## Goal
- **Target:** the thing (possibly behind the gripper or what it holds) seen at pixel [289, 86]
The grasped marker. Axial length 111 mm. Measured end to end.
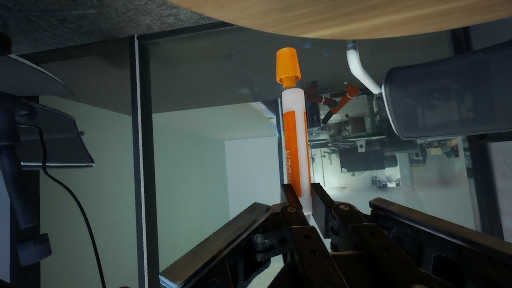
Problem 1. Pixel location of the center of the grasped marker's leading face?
[292, 92]
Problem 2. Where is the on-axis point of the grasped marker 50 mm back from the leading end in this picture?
[297, 155]
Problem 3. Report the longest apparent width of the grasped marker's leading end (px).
22 px
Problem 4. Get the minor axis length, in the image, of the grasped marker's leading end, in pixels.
8 px
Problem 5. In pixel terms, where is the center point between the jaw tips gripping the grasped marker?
[299, 195]
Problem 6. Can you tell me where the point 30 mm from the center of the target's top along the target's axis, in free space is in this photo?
[292, 123]
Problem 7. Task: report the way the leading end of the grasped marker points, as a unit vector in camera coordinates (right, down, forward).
[-0.05, -0.99, 0.16]
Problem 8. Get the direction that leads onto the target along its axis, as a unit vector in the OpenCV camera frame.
[-0.08, -0.99, 0.07]
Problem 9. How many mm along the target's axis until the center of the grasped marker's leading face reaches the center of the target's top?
5 mm
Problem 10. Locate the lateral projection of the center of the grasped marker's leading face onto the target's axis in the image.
[289, 92]
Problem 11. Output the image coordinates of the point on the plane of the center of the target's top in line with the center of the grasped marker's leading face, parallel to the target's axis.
[292, 86]
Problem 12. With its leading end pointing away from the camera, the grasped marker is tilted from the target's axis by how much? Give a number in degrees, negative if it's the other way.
5
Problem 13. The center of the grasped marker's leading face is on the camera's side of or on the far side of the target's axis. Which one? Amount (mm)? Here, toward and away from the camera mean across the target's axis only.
Unclear from this view: probably between 4 mm to the camera's side and 7 mm to the far side. A closer look or another angle would help.
